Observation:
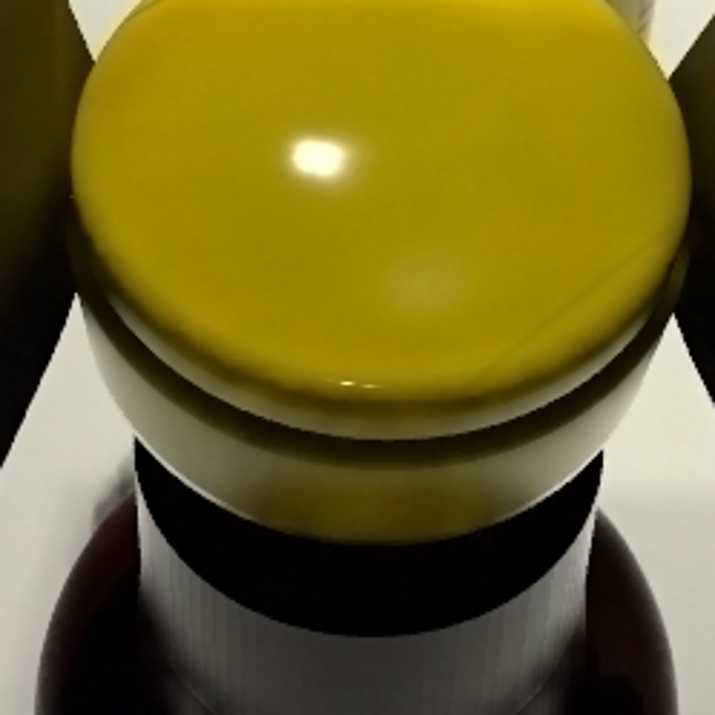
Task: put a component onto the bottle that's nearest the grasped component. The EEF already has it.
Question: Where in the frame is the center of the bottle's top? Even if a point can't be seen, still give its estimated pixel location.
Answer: (369, 418)
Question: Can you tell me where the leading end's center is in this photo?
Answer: (373, 259)
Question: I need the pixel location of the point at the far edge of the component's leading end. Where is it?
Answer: (383, 48)
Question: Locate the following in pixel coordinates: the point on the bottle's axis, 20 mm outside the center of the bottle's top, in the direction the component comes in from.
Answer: (379, 195)
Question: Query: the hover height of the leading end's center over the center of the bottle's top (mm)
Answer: 9.7 mm
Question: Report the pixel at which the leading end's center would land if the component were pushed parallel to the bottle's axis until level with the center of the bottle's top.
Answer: (368, 359)
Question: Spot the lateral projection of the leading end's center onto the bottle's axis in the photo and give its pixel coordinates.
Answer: (374, 316)
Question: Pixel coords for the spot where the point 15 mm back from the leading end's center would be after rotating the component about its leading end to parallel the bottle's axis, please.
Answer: (380, 84)
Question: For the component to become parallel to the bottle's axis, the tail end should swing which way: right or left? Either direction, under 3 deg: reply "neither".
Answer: neither
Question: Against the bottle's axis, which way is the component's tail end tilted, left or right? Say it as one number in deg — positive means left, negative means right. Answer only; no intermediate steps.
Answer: -1
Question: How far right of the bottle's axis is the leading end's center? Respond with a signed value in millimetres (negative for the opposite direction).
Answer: -0.3
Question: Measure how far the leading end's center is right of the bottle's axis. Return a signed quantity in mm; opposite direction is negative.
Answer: -0.3
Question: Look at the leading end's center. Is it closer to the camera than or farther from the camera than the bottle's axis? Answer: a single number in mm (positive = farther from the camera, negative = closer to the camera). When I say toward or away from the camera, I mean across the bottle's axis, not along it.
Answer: +5.3
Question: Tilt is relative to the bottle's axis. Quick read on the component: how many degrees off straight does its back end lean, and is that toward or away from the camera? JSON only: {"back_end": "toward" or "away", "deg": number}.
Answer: {"back_end": "toward", "deg": 13}
